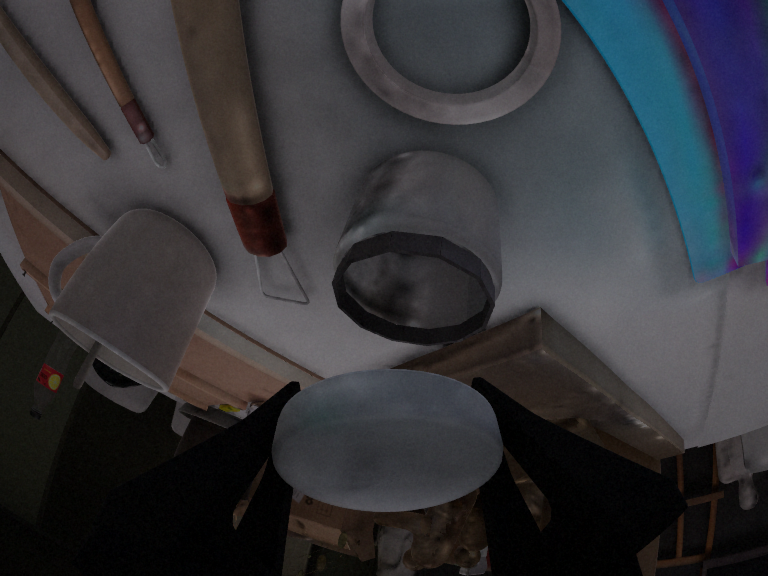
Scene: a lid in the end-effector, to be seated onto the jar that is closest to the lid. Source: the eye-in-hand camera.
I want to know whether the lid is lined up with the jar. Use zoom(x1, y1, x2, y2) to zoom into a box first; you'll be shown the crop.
zoom(200, 130, 640, 570)
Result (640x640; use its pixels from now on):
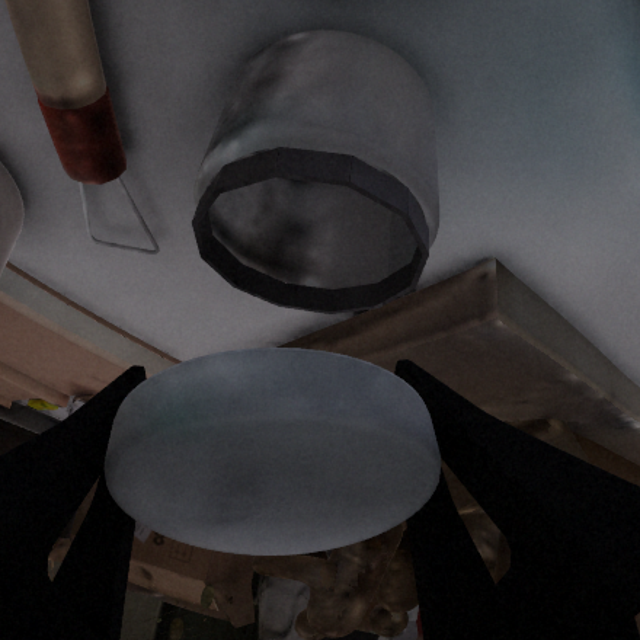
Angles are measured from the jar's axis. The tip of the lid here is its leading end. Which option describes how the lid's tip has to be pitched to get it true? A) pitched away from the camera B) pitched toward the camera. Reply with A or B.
B
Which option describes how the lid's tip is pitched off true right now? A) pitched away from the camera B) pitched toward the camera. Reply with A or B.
A
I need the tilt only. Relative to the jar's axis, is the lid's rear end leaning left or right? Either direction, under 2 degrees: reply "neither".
Right
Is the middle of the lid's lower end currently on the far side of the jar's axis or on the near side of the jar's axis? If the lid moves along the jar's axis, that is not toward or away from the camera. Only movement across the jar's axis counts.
Far side
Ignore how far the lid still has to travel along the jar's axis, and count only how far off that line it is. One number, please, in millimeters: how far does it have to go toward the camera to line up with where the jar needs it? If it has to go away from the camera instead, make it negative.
+2.3 mm
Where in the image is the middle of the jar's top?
(307, 256)
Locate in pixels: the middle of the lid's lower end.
(272, 454)
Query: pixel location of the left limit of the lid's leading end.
(114, 440)
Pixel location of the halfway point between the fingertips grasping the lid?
(269, 386)
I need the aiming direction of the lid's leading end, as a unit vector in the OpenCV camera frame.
[-0.01, -0.54, 0.84]
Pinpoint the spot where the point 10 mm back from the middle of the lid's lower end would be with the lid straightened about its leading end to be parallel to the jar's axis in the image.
(262, 504)
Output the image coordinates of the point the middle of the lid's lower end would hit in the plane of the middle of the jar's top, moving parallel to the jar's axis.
(308, 262)
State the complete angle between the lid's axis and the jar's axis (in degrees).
24 degrees
